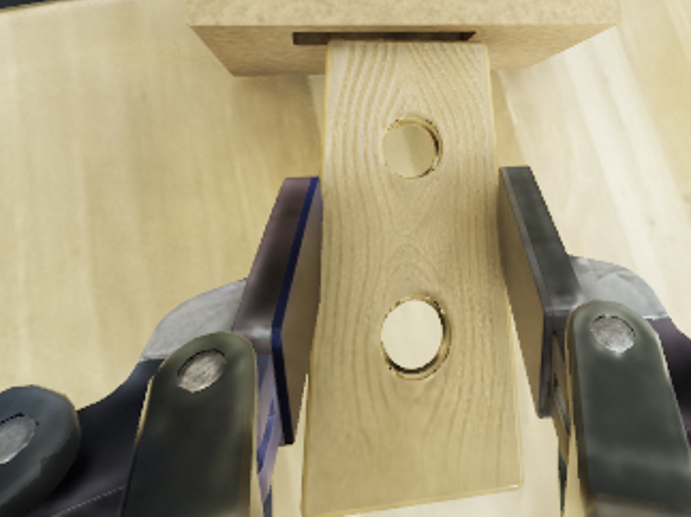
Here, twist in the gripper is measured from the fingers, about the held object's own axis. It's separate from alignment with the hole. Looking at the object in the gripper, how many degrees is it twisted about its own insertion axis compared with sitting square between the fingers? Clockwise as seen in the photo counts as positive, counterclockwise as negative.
7°
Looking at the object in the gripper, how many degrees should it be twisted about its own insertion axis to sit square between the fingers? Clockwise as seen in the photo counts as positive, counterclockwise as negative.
-7°
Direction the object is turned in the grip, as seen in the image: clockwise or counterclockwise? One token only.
clockwise
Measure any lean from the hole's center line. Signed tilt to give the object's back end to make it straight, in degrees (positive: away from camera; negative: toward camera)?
+9°
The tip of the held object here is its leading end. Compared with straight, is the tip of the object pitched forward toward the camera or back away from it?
The tip is pitched back away from the camera.
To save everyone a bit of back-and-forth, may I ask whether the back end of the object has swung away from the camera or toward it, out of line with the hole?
Toward
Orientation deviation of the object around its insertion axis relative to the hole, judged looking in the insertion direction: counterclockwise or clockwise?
counterclockwise
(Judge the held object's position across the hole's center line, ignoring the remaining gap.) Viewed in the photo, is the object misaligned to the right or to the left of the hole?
Right
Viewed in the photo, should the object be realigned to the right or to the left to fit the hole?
Left
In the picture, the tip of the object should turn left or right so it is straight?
left
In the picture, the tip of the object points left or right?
right
